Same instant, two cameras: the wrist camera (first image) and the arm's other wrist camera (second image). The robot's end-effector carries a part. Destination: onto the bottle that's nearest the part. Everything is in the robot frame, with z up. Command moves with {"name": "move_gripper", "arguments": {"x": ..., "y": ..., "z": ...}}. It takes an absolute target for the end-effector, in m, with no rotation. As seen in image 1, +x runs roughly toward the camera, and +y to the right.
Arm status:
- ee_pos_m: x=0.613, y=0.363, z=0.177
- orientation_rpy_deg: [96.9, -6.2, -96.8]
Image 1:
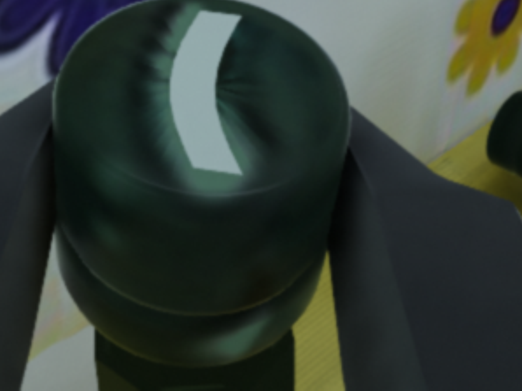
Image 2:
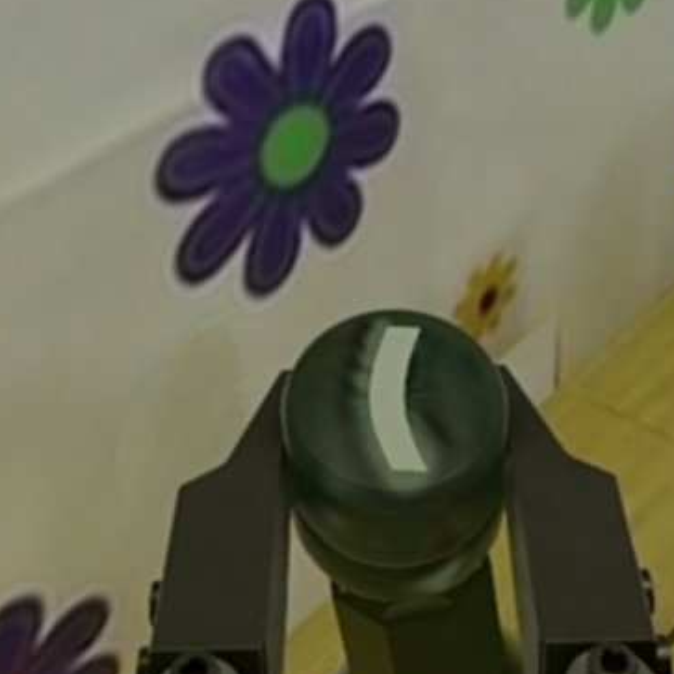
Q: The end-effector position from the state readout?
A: x=0.613, y=0.363, z=0.177

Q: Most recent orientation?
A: [96.9, -6.2, -96.8]

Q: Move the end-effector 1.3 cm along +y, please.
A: {"name": "move_gripper", "arguments": {"x": 0.613, "y": 0.376, "z": 0.177}}

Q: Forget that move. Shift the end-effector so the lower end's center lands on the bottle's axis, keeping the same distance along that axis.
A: {"name": "move_gripper", "arguments": {"x": 0.613, "y": 0.363, "z": 0.177}}
